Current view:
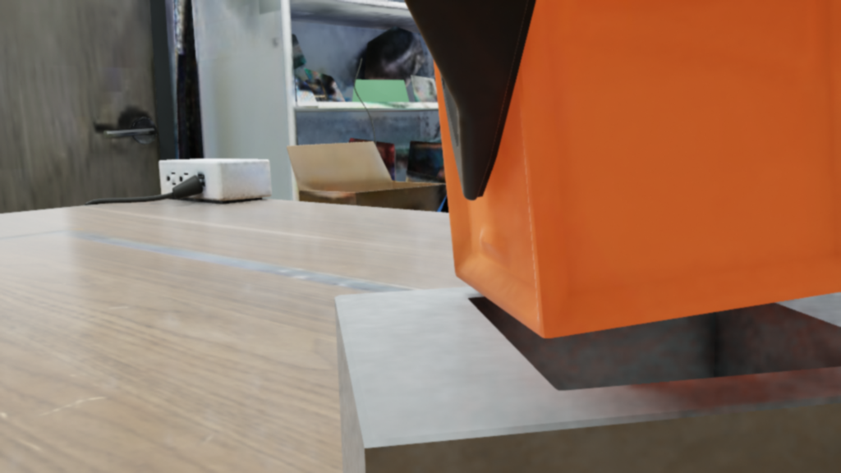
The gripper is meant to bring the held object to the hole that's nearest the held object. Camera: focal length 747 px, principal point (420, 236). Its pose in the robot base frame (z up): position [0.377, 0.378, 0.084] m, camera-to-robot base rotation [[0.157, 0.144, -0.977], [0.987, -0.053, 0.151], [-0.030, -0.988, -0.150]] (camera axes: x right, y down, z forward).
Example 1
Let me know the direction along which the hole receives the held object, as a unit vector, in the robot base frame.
[0.00, 0.00, -1.00]
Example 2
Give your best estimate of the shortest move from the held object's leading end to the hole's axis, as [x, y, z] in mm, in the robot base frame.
[5.7, 1.6, 0.0]
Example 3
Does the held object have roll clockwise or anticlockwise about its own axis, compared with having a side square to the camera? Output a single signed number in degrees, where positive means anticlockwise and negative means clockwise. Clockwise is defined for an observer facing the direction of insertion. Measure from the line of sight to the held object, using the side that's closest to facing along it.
25.8
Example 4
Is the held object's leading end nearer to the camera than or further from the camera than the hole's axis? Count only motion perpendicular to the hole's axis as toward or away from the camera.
Further
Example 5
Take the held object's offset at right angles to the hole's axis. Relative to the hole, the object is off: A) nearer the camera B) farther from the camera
B
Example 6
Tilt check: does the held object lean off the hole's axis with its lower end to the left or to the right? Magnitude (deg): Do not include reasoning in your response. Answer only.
Right, 4.4 degrees
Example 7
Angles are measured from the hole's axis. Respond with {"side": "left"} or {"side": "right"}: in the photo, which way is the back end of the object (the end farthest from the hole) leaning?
{"side": "left"}
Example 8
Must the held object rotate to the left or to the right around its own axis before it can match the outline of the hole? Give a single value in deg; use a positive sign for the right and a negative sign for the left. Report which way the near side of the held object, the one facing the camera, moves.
-1.8
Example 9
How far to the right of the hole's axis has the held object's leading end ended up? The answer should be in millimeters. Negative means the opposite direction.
-3.9
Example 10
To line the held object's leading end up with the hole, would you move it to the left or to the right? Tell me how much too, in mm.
Right, 3.9 mm
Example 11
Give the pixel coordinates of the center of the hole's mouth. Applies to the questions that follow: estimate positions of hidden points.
(656, 323)
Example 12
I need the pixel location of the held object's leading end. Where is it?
(634, 280)
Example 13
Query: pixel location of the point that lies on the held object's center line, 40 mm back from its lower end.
(618, 53)
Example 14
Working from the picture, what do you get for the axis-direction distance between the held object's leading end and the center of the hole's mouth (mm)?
6.4 mm
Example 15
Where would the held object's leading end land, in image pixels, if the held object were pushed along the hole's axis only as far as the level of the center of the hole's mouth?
(633, 315)
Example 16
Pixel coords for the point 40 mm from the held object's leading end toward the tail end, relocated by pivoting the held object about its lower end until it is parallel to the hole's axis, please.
(637, 52)
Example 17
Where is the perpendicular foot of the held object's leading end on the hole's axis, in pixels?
(657, 286)
